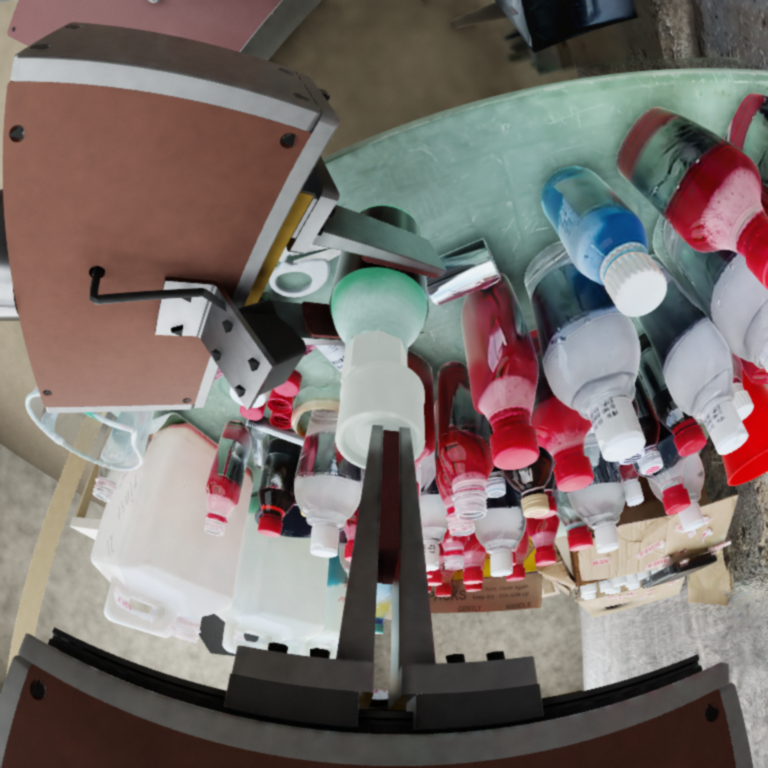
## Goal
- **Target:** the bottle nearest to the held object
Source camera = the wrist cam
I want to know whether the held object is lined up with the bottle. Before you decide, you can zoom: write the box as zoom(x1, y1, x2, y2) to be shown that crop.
zoom(270, 280, 440, 450)
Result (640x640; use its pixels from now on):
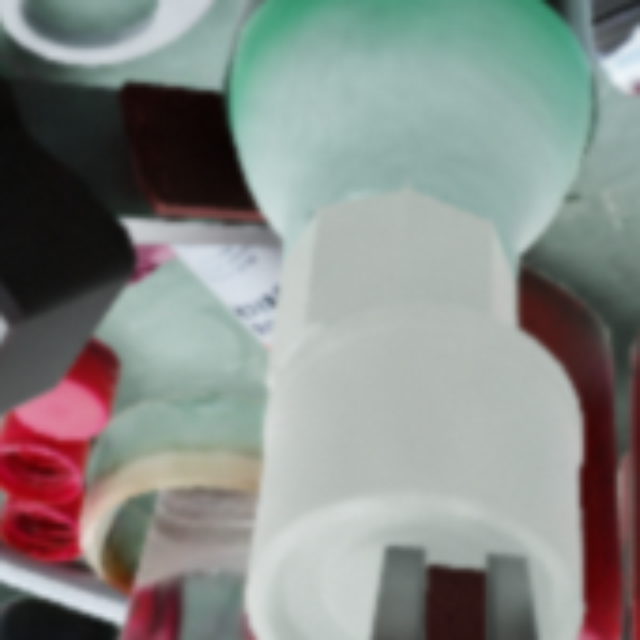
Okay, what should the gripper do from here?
Swing the held object's back end 12° to the far side, pivoting on its leading end. Shift the held object 3 mm left and 2 mm to the far side. Then slide it straight on.
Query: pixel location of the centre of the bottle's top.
[391, 393]
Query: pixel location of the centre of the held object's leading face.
[424, 423]
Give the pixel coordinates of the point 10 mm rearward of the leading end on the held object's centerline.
[420, 492]
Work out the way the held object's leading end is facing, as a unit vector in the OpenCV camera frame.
[0.03, -0.62, 0.78]
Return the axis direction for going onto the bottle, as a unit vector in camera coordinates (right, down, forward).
[0.03, -0.77, 0.64]
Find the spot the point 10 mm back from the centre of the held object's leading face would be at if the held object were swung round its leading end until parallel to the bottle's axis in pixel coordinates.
[420, 506]
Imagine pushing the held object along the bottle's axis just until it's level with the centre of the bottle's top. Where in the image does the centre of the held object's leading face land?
[425, 382]
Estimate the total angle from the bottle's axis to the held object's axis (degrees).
12
